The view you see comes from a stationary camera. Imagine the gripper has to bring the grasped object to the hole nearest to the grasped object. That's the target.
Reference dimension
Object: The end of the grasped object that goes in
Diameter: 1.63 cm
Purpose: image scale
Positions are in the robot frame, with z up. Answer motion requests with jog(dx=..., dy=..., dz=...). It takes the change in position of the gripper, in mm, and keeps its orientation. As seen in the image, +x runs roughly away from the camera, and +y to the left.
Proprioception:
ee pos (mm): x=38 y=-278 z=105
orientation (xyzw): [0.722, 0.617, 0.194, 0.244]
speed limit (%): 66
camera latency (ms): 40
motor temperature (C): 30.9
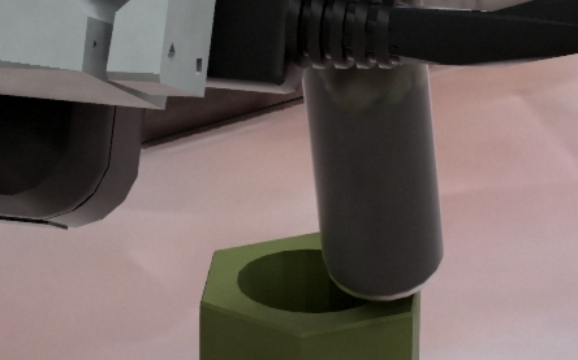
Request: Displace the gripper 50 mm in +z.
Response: jog(dx=0, dy=0, dz=50)
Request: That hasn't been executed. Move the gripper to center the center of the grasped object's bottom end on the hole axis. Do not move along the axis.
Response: jog(dx=2, dy=10, dz=0)
